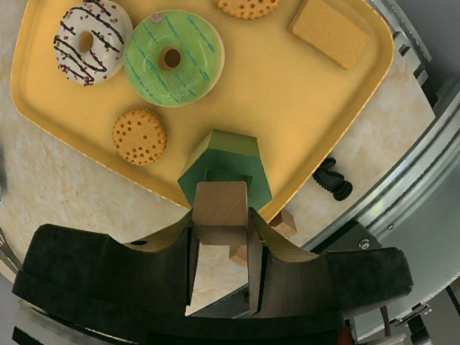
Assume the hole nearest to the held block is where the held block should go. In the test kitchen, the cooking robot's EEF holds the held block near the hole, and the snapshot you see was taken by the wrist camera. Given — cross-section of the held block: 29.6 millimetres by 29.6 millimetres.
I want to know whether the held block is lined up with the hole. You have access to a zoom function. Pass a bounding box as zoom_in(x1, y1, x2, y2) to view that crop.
zoom_in(140, 110, 280, 250)
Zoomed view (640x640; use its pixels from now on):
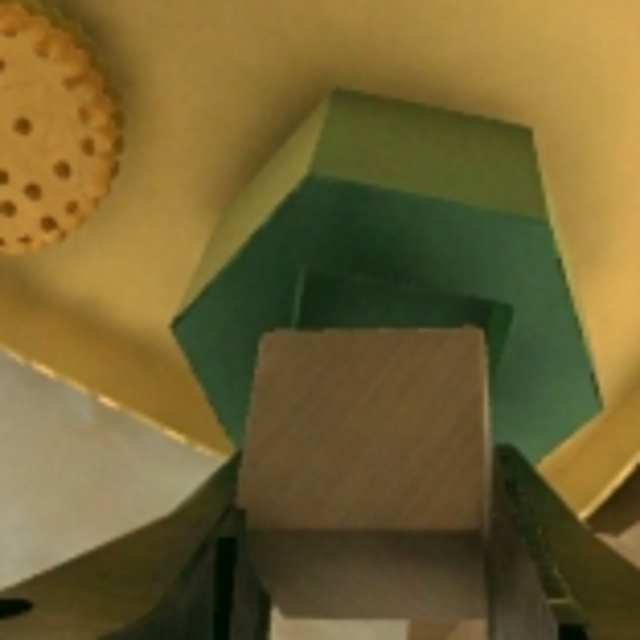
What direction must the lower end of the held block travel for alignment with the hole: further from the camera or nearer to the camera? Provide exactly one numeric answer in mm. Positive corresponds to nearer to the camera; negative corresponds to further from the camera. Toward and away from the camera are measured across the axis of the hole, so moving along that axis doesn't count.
-4
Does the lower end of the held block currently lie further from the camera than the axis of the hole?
no
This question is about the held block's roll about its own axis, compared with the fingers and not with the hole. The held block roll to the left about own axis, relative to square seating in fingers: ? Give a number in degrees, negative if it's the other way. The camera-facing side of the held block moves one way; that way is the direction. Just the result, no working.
+8
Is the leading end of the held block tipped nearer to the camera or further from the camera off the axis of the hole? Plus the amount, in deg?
nearer, 21°
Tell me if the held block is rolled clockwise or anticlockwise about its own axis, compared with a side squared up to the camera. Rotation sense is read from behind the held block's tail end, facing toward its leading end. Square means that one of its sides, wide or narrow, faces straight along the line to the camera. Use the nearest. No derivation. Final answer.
anticlockwise
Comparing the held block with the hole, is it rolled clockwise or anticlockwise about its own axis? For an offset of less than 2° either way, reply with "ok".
anticlockwise
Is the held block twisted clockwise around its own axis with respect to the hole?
no
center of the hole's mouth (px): [389, 372]
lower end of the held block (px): [383, 389]
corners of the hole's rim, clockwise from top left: [301, 263], [516, 305], [466, 468], [273, 433]
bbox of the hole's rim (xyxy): [273, 263, 516, 468]
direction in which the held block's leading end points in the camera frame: [0.05, -0.77, 0.64]
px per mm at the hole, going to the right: 6.5
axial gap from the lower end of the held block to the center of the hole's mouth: 11 mm
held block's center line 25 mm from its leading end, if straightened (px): [371, 508]
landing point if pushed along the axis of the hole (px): [388, 348]
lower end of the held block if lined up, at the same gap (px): [384, 414]
